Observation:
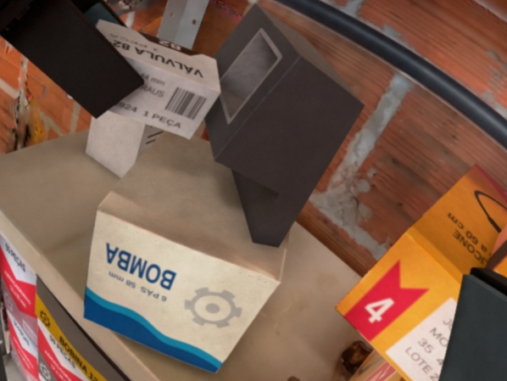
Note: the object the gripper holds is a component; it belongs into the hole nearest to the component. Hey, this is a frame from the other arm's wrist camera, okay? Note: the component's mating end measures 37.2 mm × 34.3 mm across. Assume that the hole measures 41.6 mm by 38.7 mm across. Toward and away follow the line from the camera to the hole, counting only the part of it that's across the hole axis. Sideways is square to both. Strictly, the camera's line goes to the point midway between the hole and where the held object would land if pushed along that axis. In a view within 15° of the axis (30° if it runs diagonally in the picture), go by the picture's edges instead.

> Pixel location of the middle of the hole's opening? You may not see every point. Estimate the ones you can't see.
[245, 72]
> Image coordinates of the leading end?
[203, 98]
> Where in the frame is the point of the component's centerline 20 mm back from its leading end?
[170, 85]
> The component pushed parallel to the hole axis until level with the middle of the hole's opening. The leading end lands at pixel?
[213, 103]
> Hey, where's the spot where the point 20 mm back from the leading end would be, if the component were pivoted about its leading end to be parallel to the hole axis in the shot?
[172, 82]
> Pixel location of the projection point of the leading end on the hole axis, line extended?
[235, 66]
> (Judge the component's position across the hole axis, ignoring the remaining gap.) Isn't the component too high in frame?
No
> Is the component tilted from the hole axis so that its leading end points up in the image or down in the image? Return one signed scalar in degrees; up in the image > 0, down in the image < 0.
5
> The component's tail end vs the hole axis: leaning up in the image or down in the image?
down
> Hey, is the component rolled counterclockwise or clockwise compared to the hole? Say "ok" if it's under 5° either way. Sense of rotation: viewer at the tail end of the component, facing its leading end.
clockwise
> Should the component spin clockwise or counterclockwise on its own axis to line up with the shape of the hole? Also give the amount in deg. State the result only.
7° counterclockwise
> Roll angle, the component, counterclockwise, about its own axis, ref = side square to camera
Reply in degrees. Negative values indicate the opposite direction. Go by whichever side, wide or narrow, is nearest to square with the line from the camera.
-29
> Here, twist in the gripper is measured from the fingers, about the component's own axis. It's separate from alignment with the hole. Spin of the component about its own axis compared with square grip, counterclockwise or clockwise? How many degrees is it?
7° clockwise
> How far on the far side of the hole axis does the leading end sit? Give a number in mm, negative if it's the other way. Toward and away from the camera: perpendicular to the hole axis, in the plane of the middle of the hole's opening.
16.7
